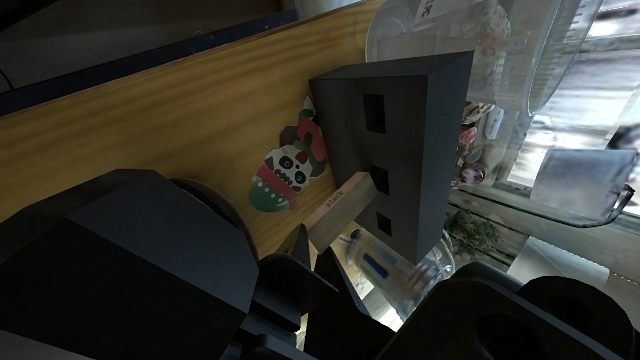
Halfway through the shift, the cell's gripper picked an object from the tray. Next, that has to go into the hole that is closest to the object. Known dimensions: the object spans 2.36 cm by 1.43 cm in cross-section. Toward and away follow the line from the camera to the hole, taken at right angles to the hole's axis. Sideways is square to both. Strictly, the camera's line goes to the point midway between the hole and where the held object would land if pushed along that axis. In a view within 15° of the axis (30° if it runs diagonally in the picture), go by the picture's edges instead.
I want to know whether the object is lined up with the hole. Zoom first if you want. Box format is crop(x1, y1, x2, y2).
crop(280, 120, 420, 260)
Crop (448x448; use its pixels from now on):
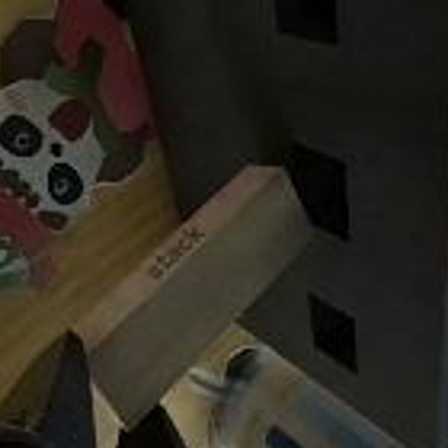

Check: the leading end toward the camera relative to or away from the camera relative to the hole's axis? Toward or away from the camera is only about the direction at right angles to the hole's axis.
away

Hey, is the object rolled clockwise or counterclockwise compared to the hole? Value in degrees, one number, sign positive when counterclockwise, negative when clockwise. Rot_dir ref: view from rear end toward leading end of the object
+17

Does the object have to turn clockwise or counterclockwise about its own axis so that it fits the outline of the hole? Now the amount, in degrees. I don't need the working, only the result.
clockwise, 17°

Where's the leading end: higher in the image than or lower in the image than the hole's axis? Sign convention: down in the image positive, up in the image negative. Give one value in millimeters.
-4.7

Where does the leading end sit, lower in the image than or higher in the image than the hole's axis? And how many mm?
higher, 4.7 mm

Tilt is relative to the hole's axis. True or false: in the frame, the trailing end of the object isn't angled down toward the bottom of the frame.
False

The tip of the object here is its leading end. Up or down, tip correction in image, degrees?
Down 7°

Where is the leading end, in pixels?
[281, 199]

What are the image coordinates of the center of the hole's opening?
[320, 192]

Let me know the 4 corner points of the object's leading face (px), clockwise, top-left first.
[247, 164], [284, 166], [316, 235], [279, 229]

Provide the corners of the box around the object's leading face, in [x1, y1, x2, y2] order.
[247, 164, 316, 235]

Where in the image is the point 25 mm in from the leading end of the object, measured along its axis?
[224, 255]

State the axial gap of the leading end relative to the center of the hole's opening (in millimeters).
6.9 mm

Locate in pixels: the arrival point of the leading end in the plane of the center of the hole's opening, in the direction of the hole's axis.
[298, 187]
